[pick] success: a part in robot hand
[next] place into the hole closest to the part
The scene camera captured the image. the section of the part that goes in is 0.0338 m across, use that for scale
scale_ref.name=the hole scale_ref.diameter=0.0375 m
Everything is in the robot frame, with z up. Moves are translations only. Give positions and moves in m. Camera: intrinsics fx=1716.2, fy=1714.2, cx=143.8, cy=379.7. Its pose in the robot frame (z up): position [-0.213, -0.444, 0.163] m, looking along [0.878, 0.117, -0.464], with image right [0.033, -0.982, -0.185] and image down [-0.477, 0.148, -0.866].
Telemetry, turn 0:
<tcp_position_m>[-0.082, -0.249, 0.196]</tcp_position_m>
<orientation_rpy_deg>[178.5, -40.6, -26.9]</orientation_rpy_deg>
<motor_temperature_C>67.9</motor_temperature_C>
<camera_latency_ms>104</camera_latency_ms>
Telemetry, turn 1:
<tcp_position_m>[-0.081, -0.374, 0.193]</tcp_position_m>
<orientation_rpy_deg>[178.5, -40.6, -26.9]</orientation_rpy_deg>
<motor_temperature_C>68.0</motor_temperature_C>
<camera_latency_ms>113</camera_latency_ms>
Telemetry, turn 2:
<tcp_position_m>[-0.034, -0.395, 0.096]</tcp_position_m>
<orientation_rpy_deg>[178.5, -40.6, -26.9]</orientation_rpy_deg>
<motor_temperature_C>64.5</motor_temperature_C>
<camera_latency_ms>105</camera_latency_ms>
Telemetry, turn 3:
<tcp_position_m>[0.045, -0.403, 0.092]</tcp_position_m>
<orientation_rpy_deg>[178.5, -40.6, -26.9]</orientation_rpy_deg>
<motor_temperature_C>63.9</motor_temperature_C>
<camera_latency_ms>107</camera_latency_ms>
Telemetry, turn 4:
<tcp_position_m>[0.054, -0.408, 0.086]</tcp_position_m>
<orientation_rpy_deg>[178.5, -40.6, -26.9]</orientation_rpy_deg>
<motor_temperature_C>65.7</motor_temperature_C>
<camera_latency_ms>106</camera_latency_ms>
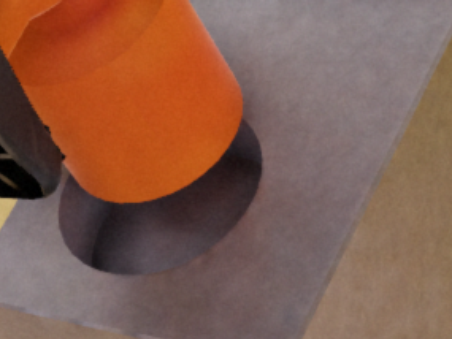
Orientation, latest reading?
[178.5, -40.6, -26.9]
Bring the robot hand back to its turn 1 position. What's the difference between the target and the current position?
[-0.135, 0.034, 0.107]
